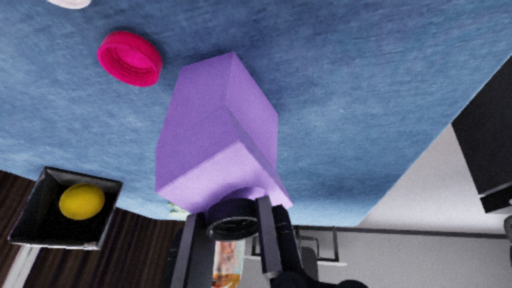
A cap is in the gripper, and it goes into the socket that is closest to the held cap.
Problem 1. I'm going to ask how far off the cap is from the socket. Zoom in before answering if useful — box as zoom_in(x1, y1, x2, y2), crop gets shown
zoom_in(140, 120, 280, 260)
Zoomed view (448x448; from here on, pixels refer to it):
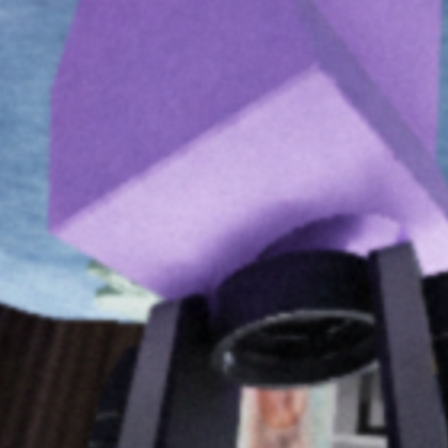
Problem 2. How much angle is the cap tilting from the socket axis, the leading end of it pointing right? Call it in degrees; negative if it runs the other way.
+10.0
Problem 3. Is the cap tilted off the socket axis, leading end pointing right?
Yes
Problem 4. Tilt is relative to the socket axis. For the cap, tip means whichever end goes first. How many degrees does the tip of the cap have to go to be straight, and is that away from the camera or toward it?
5.2°, away from the camera
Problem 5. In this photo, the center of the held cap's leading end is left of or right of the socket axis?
Left
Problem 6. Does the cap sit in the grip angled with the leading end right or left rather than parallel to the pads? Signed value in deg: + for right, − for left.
-0.3
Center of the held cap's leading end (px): [301, 291]
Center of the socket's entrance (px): [330, 272]
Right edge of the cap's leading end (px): [389, 275]
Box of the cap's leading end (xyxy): [210, 244, 389, 330]
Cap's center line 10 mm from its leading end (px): [306, 351]
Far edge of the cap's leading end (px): [315, 327]
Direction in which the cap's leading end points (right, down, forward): [-0.14, -0.73, 0.67]
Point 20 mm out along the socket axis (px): [365, 382]
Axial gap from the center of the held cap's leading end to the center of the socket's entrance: 3.3 mm
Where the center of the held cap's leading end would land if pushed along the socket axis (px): [296, 274]
